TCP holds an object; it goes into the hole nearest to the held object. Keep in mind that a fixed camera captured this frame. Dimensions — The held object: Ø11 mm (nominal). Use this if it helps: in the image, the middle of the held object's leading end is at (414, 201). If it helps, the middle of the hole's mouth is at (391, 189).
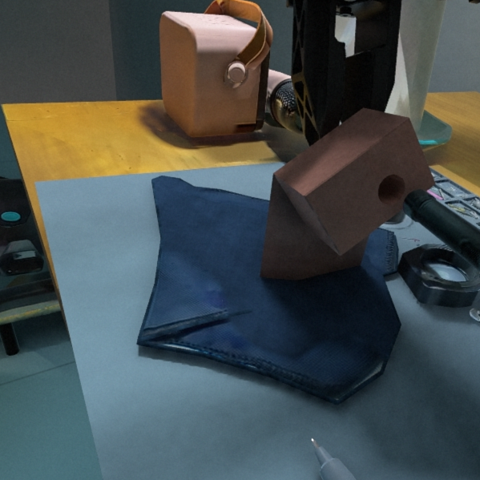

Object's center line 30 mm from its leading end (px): (468, 241)
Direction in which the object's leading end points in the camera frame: [-0.35, -0.50, 0.79]
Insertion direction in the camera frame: [-0.36, -0.38, 0.85]
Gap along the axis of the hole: 7.7 mm
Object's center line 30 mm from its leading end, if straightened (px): (471, 229)
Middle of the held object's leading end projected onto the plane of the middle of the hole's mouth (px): (402, 196)
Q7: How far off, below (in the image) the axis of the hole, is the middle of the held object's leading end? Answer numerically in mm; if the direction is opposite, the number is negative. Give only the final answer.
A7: 0.3
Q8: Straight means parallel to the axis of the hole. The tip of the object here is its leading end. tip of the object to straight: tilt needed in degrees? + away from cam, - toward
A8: +3°
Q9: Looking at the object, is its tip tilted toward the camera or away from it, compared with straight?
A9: toward
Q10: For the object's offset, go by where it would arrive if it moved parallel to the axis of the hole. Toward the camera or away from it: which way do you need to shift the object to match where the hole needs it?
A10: Toward
